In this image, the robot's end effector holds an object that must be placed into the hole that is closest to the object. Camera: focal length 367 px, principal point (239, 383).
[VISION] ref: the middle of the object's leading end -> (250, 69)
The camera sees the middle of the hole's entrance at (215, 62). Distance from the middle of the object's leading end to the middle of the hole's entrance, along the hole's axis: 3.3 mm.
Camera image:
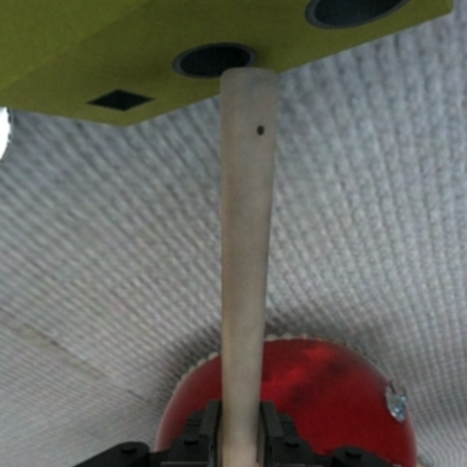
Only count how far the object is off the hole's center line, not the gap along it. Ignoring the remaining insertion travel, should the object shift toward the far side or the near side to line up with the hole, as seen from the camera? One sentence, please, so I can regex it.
It should shift toward the far side.
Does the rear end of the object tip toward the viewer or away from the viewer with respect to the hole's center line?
Away
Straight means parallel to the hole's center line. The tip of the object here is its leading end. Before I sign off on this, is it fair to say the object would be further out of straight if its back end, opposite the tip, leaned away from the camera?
Yes
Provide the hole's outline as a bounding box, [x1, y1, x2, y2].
[179, 46, 250, 76]
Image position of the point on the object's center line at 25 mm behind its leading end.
(247, 180)
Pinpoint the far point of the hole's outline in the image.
(217, 75)
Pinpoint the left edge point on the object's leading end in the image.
(221, 69)
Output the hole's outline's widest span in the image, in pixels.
71
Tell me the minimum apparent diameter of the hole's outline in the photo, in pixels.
29
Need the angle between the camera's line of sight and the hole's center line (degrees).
73
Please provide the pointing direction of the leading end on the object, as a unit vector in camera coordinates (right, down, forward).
[0.02, -0.83, -0.55]
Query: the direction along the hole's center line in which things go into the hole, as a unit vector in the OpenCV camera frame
[-0.10, -0.91, -0.40]
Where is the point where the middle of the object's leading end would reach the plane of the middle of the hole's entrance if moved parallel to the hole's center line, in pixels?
(248, 53)
